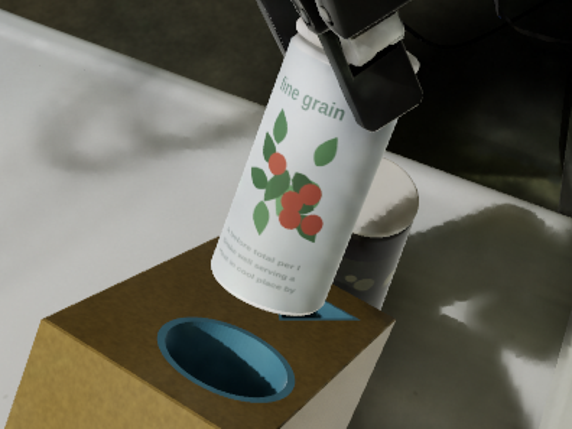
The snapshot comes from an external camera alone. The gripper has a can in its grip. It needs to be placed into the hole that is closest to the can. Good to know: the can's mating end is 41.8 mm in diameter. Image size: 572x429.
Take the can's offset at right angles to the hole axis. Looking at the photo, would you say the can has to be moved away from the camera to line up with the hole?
No
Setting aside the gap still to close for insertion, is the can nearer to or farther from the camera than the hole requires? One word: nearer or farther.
farther
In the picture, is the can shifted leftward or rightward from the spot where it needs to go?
It's shifted rightward.
